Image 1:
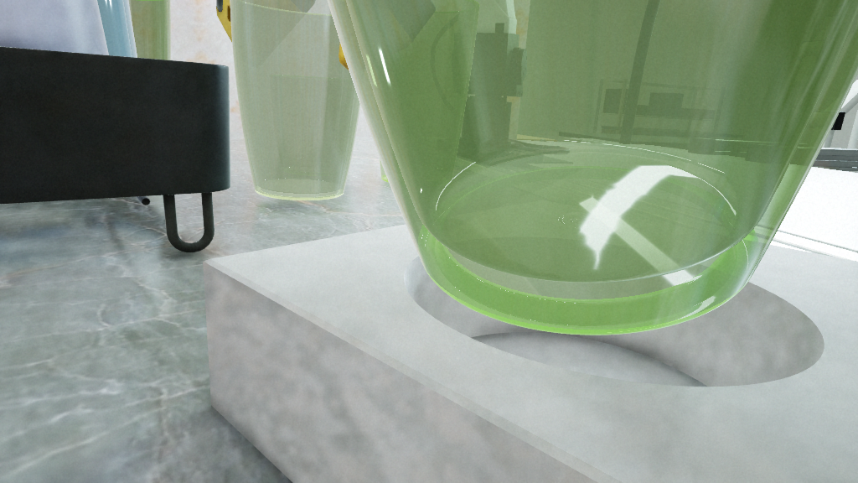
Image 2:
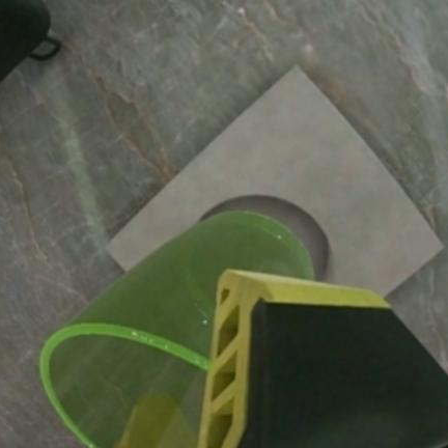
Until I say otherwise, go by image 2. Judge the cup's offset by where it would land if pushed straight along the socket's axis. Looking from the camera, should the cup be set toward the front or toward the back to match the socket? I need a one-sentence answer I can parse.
It should be set toward the back.
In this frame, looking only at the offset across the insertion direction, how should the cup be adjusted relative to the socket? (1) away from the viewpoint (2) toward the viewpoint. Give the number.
1
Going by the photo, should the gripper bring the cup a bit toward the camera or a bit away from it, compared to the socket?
A bit away from the camera, 2.2 mm.
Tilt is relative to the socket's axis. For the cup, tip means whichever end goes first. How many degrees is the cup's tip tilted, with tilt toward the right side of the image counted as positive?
8.5°
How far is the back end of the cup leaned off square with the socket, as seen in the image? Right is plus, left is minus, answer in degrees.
-8.5°
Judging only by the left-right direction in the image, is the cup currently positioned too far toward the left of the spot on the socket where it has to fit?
Yes
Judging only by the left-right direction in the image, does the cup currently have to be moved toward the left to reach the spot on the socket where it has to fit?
No
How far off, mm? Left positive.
4.2 mm
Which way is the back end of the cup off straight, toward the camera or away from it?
Away from the camera, by 15.7°.
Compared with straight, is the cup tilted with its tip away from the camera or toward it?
It's tilted with its tip toward the camera.
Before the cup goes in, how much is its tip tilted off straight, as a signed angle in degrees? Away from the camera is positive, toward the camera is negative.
-15.7°
